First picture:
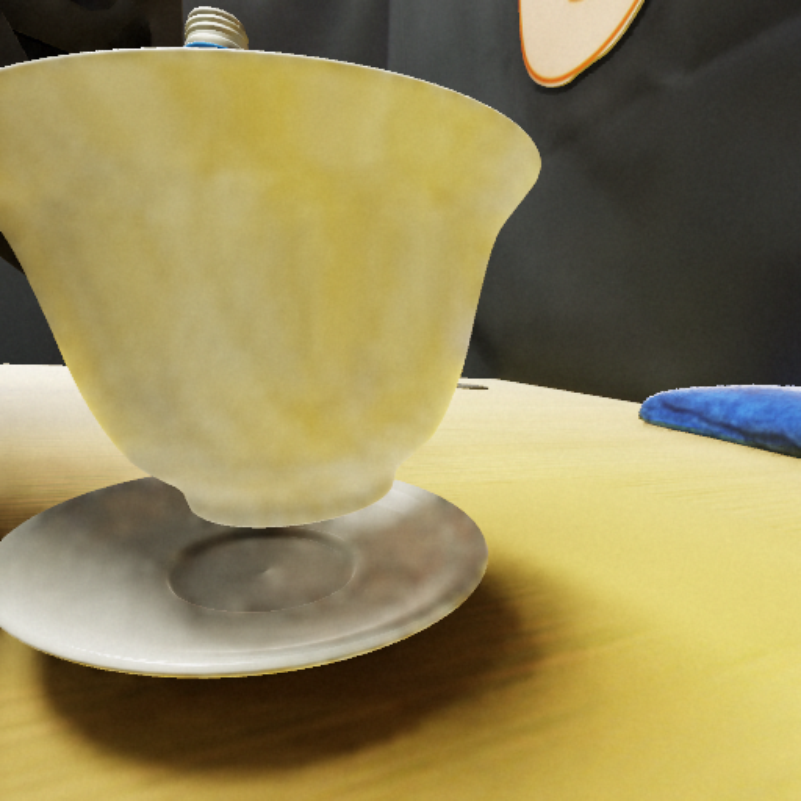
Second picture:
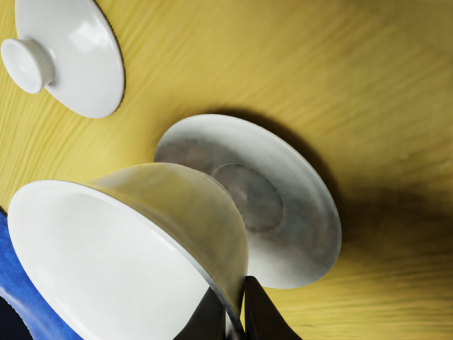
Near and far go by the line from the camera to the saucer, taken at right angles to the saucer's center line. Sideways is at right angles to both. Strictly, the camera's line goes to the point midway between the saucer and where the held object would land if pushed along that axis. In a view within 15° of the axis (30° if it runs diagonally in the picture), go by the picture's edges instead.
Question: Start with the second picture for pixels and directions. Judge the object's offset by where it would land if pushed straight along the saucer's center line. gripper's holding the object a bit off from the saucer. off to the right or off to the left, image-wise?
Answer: to the left
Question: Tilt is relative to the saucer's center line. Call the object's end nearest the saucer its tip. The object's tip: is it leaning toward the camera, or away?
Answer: away
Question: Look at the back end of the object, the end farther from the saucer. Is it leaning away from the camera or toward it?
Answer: Toward it
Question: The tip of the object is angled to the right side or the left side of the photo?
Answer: It is angled to the left side.
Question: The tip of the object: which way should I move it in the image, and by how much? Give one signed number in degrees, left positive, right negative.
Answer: -3°
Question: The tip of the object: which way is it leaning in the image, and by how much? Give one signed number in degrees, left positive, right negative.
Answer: 3°
